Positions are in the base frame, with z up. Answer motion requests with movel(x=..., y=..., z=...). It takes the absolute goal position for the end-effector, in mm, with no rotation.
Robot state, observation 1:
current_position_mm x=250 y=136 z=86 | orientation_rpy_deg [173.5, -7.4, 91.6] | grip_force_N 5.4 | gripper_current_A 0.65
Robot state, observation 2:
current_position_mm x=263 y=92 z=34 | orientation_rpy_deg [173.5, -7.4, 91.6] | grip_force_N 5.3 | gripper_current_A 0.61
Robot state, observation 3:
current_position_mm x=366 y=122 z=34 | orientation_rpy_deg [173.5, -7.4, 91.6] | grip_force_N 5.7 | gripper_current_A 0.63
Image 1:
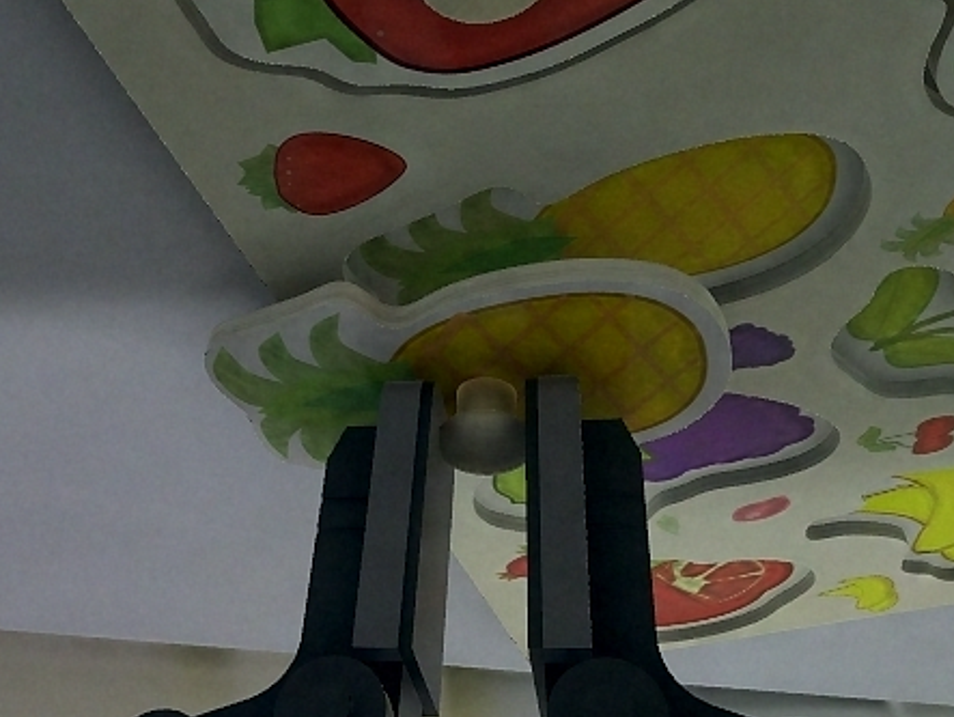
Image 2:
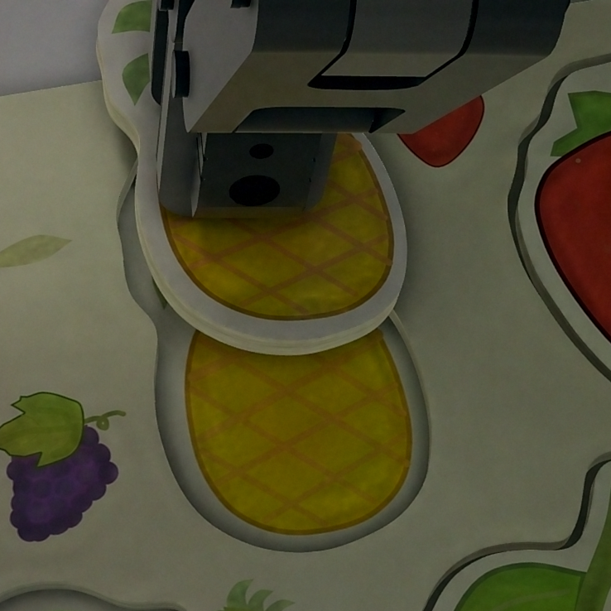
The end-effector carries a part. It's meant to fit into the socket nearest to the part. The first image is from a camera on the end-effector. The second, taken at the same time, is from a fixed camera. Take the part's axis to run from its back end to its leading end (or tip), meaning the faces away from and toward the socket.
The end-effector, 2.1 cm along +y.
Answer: movel(x=366, y=143, z=34)
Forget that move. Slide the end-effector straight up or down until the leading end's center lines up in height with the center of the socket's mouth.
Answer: movel(x=366, y=122, z=21)
